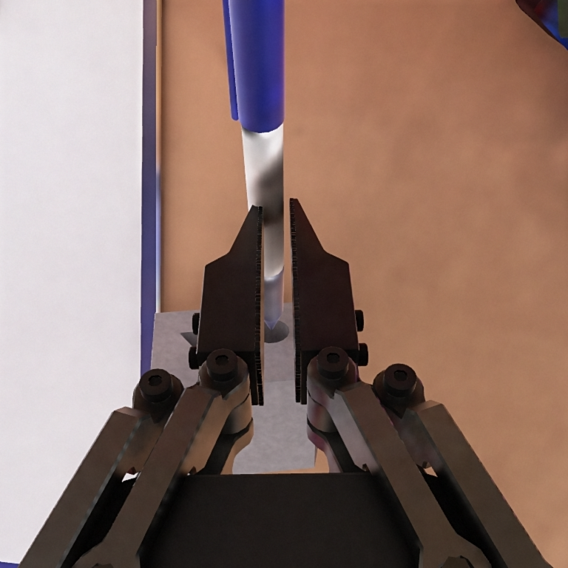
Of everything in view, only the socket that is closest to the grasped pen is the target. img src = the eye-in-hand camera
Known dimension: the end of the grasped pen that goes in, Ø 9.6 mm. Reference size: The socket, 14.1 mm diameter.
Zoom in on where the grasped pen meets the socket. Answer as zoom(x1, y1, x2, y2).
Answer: zoom(190, 200, 350, 360)
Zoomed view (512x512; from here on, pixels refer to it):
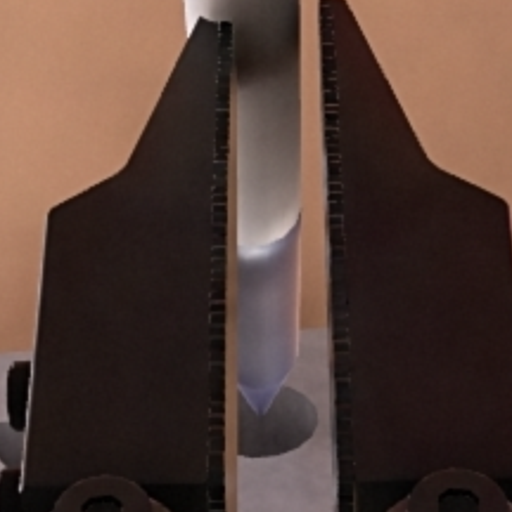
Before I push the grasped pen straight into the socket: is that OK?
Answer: Not yet. Swing the grasped pen's rear end 26° away from the viewer, pivoting on its leading end. Then push it straight in.
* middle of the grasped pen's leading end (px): (260, 409)
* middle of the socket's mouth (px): (258, 419)
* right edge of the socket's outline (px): (318, 417)
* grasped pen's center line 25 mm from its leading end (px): (256, 310)
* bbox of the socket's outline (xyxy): [199, 383, 317, 457]
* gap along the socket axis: 1.5 mm
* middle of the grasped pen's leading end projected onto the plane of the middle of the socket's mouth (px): (261, 419)
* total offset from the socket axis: 0.3 mm
